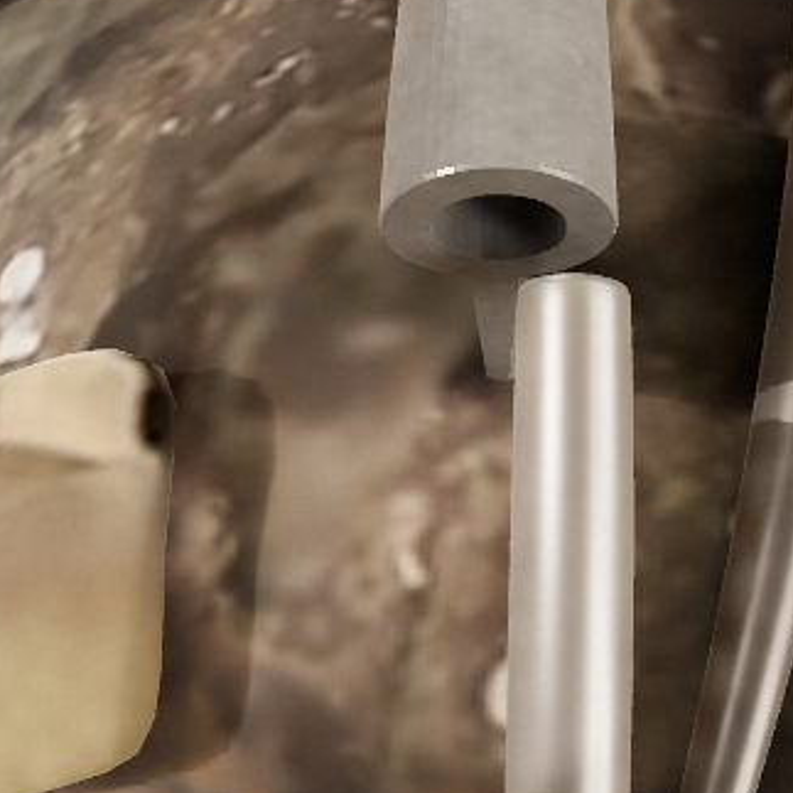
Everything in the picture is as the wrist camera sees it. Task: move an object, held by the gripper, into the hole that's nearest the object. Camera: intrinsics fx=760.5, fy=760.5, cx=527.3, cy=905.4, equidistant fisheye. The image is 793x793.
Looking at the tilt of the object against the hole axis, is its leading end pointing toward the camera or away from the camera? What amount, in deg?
toward, 11°
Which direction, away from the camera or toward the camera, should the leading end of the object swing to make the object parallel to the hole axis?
away
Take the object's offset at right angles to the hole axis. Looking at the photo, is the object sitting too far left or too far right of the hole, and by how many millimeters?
Too far right, 7.0 mm
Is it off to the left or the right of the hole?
right
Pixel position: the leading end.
(573, 285)
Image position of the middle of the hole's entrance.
(498, 229)
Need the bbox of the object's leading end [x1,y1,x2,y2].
[517, 269, 630, 299]
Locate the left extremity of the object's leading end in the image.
(517, 285)
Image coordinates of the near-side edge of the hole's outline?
(494, 194)
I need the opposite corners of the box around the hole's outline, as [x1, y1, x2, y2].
[428, 194, 568, 259]
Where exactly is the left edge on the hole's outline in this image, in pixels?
(428, 232)
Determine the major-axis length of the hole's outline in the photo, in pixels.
140 px
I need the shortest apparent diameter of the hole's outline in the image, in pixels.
65 px
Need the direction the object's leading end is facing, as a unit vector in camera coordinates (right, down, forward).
[0.00, -0.87, -0.50]
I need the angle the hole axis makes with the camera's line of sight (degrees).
58°
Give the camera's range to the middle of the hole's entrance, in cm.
8.2 cm
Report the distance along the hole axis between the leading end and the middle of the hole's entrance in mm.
6.8 mm
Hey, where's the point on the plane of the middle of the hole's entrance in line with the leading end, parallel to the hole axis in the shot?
(572, 230)
